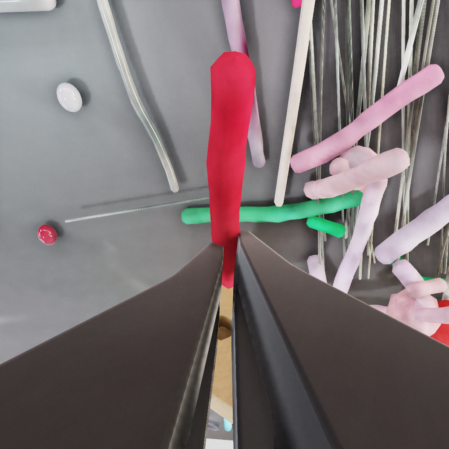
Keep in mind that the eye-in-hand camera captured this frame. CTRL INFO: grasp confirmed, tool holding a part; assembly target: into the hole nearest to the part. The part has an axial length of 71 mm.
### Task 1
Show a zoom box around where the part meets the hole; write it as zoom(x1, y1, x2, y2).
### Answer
zoom(110, 200, 290, 380)
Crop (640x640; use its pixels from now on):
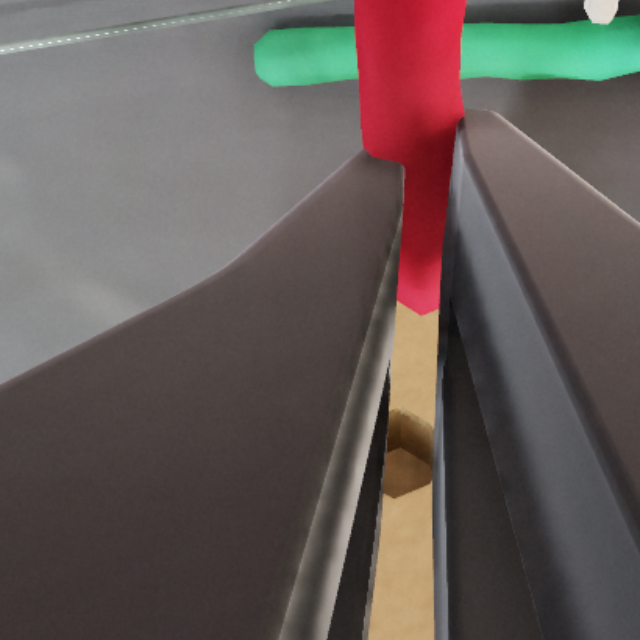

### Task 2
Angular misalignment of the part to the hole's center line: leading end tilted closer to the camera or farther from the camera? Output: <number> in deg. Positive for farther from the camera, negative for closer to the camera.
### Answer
4.2

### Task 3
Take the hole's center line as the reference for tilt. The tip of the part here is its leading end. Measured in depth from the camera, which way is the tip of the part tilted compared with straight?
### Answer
Away from the camera

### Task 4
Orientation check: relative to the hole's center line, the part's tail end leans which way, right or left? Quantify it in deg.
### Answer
left, 0.4 deg

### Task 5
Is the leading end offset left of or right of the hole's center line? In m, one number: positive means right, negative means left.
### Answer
0.0020

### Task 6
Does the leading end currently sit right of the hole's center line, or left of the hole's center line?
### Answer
right

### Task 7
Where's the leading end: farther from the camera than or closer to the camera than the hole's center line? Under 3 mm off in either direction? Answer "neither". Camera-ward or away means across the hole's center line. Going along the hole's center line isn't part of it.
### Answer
neither

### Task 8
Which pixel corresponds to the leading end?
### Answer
(423, 287)

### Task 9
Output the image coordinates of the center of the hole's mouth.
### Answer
(398, 451)

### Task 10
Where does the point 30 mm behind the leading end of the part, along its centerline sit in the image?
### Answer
(428, 85)

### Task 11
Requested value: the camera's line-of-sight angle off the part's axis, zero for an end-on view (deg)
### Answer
24.7 deg

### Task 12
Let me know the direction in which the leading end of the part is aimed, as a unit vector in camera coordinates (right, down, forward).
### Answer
[0.00, 0.55, 0.84]

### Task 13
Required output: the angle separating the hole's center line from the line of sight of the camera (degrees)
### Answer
22.2 deg

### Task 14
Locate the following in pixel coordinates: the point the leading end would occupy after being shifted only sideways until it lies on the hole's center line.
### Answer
(399, 285)
